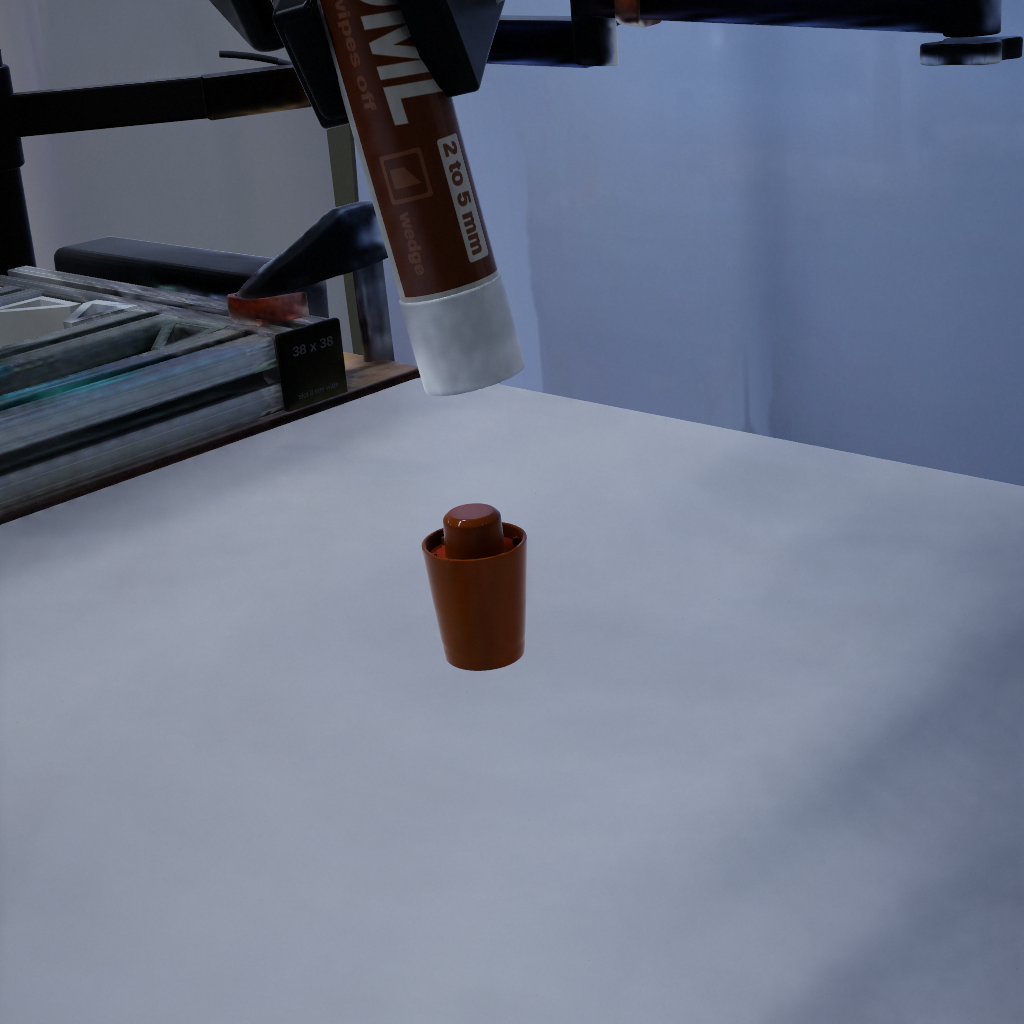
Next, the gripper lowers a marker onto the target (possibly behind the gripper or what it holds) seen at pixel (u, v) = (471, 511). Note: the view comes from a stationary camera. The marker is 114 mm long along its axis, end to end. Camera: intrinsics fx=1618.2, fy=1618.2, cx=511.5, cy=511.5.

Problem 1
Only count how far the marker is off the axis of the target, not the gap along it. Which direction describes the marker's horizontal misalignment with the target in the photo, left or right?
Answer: Right
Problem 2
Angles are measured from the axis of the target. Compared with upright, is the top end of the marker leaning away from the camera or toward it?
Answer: away
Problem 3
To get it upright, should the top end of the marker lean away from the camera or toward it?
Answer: toward
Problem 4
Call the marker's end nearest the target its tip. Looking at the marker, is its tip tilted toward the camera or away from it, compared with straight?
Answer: toward
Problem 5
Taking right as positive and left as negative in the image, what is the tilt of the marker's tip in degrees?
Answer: 10.0°
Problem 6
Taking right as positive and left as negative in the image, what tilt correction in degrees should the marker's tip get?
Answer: -10.0°
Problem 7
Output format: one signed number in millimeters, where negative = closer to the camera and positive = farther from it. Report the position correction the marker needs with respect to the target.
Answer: -1.2
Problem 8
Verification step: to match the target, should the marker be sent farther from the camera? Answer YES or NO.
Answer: NO
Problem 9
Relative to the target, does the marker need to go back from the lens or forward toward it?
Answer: Forward toward the lens, 1.2 mm.
